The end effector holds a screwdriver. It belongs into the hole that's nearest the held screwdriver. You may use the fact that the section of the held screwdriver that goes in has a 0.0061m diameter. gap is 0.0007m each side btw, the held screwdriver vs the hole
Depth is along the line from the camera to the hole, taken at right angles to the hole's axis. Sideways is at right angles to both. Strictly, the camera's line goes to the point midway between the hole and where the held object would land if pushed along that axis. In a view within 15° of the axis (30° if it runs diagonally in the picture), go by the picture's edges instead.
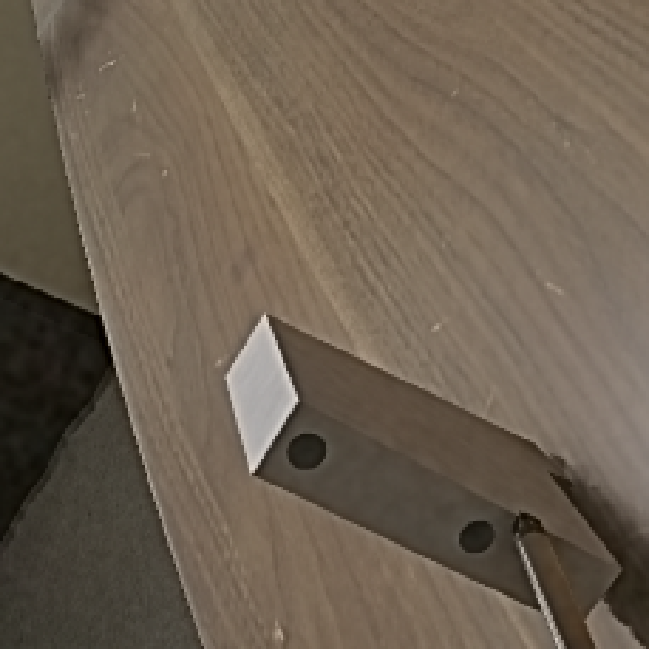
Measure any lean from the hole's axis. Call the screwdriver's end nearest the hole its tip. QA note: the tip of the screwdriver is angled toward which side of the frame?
Right

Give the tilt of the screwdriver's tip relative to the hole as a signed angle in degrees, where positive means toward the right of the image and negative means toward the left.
+5.9°

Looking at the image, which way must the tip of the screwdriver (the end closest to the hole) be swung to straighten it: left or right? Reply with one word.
left

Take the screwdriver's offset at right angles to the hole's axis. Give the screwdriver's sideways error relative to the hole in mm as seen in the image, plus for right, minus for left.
+9.8 mm

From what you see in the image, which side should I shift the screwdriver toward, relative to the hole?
The left

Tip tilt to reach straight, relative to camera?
6.0° toward the camera.

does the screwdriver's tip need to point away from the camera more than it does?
no
